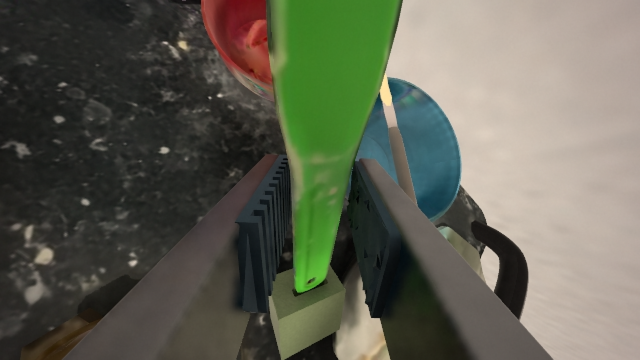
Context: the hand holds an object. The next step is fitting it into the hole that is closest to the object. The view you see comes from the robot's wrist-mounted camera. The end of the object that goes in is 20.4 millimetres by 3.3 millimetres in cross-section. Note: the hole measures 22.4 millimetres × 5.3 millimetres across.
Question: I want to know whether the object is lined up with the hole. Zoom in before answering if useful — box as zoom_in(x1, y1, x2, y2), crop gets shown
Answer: zoom_in(210, 120, 390, 300)
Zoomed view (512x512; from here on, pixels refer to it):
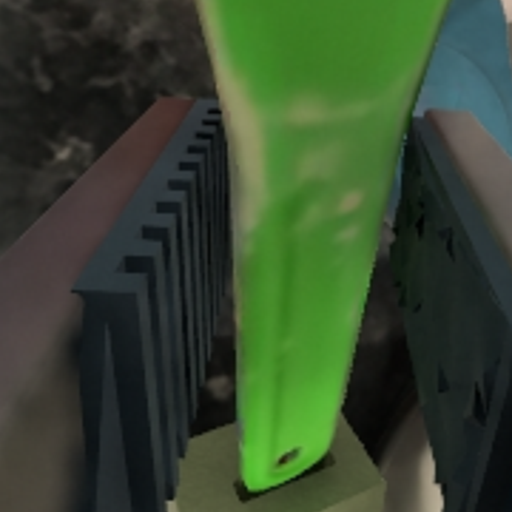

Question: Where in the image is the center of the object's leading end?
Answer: x=286, y=472

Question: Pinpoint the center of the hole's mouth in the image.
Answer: x=285, y=472

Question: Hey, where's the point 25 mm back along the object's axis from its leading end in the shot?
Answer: x=292, y=415

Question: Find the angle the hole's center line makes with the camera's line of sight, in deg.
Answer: 36

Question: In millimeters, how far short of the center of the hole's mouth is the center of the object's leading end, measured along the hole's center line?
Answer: 2.7 mm

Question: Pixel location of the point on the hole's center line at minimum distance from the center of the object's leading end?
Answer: x=286, y=464

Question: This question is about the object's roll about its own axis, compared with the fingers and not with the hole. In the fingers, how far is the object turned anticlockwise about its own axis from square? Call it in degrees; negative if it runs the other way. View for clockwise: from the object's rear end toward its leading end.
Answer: 29

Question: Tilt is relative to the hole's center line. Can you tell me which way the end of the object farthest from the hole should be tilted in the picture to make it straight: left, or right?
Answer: Left

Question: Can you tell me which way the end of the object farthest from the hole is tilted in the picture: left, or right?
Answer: Right

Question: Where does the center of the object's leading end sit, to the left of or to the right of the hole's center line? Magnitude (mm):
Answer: 0.2 mm right

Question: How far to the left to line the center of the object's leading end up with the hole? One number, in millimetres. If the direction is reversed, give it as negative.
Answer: 0.2

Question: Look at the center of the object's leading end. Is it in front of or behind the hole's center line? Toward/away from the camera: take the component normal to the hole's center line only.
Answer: In front

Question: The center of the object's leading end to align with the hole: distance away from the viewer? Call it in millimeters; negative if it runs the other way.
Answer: 2.0

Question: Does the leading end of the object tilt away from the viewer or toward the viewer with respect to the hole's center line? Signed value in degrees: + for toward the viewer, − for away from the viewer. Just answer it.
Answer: -14

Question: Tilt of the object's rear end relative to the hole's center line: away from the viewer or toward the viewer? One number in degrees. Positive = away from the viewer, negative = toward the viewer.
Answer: -14

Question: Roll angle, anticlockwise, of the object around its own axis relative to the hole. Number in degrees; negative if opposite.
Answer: 2
